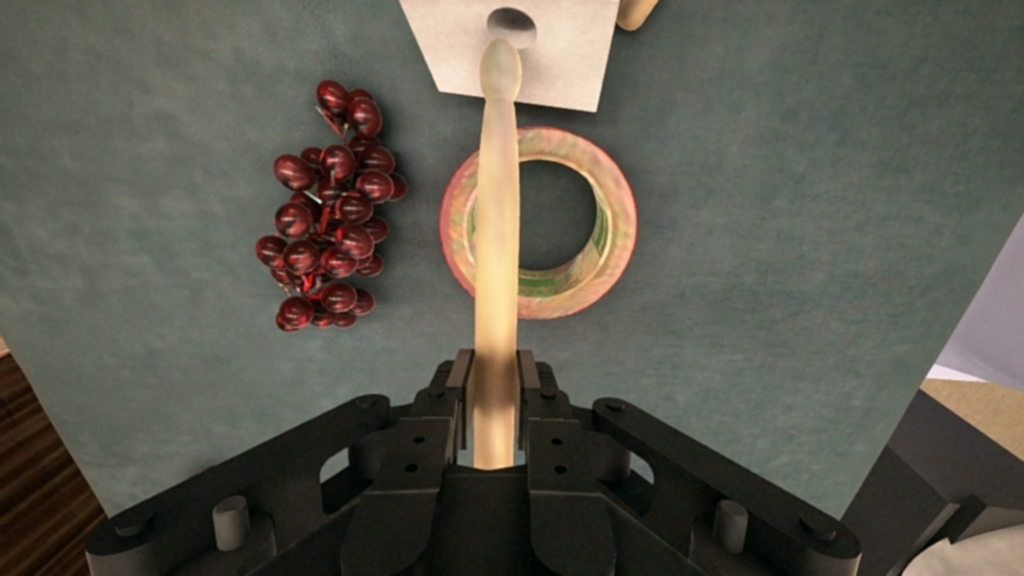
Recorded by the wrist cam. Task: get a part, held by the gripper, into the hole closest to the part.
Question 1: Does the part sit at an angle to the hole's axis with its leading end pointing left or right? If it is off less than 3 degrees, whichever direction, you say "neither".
left
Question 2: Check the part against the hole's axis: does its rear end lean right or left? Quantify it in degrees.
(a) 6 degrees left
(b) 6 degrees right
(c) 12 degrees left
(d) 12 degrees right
d
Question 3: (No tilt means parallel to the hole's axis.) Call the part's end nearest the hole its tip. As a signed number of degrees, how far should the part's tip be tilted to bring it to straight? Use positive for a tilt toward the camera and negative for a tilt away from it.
-14°
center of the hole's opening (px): x=511, y=29
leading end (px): x=500, y=38
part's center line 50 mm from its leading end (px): x=498, y=186
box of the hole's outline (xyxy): [486, 7, 537, 48]
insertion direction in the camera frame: [0.20, -0.97, 0.11]
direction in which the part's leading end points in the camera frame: [0.02, -0.99, -0.17]
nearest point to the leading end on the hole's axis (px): x=509, y=41
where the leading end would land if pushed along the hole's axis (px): x=503, y=26
